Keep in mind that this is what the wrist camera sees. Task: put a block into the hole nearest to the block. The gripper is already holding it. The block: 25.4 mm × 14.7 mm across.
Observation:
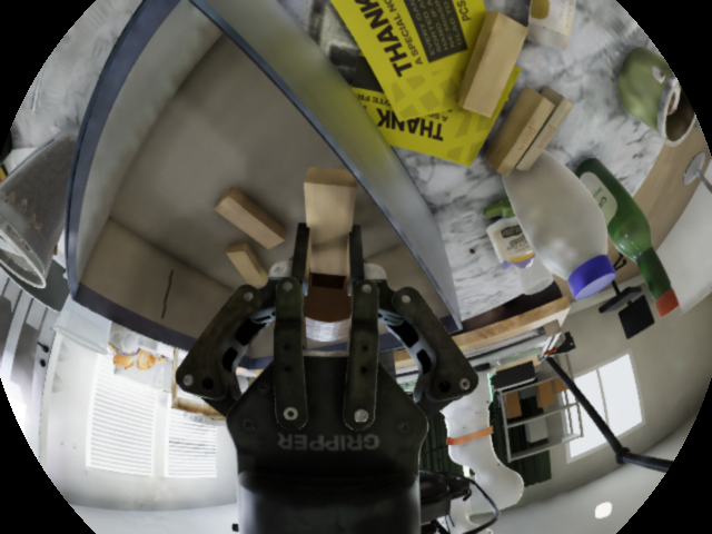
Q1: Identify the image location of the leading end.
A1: [329, 266]

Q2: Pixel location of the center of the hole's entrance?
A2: [328, 278]

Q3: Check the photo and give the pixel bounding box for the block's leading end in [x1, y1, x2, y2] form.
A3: [310, 256, 348, 276]

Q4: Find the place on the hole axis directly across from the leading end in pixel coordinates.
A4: [329, 269]

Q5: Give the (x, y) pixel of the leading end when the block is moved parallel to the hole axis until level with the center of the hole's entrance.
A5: [328, 274]

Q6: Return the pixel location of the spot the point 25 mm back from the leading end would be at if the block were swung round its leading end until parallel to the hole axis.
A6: [332, 244]

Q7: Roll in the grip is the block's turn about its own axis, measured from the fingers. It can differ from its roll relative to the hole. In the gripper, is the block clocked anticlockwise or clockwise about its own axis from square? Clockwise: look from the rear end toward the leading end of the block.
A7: Clockwise

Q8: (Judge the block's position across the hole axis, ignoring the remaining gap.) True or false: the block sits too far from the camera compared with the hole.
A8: True

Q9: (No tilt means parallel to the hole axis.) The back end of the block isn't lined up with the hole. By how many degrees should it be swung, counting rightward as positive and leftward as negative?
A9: +4°

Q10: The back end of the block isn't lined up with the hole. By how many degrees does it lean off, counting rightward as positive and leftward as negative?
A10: -4°

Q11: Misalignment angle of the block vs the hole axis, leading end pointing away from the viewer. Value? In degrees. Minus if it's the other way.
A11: -1

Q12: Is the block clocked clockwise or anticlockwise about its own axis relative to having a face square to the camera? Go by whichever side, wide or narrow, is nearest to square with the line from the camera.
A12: Clockwise

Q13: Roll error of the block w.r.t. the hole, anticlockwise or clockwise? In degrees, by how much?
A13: 2 deg clockwise
